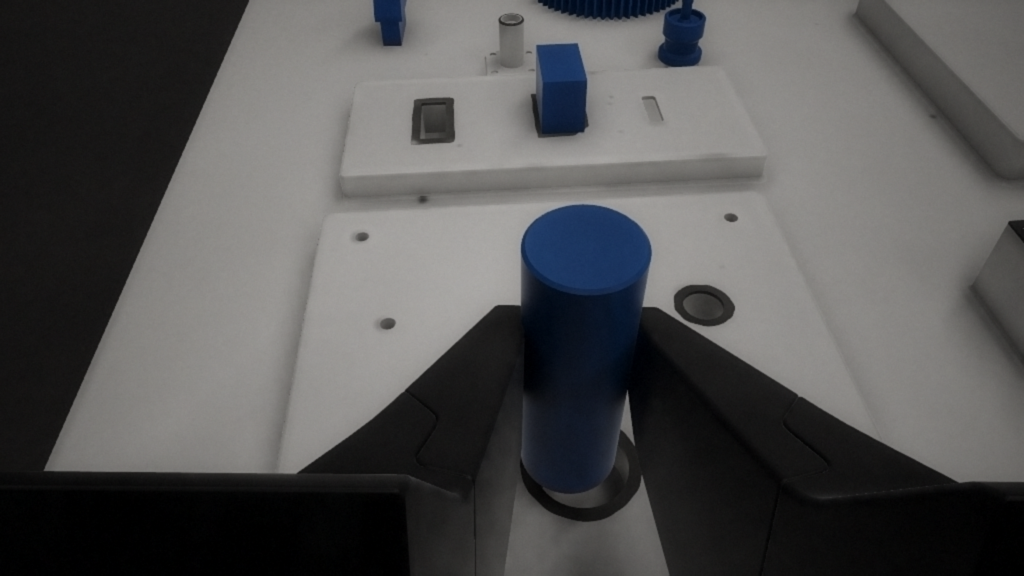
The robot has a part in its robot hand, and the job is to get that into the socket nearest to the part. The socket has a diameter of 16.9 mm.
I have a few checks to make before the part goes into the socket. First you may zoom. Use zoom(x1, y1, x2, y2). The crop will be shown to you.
zoom(280, 110, 740, 570)
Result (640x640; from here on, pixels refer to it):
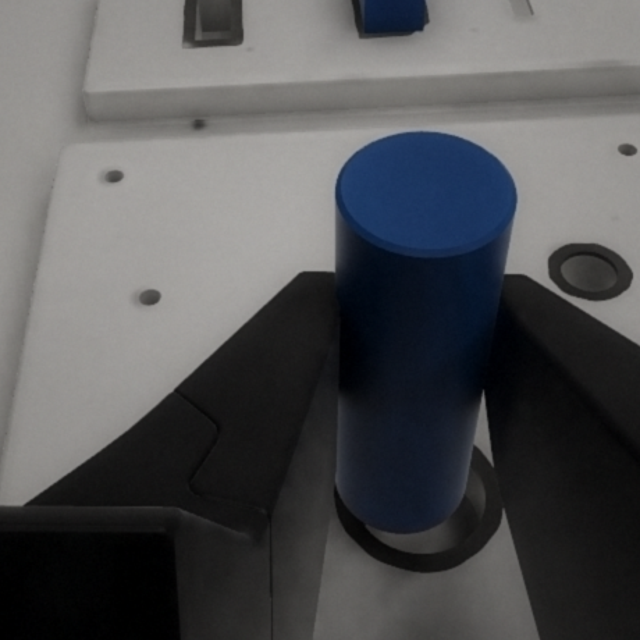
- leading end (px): (400, 475)
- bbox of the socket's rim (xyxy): [352, 438, 484, 553]
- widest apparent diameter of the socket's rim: 133 px
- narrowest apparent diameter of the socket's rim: 113 px
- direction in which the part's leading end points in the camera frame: [0.01, 0.68, 0.73]
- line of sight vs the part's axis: 30.7°
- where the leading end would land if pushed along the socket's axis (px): (398, 506)
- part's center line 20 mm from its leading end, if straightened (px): (406, 374)

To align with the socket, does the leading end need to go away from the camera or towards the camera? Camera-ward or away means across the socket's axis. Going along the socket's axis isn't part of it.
away

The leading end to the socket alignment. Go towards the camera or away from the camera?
away

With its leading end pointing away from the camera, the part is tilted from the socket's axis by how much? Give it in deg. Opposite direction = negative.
2.5

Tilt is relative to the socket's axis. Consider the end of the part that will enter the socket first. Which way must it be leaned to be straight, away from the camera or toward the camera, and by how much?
Toward the camera, 2.5°
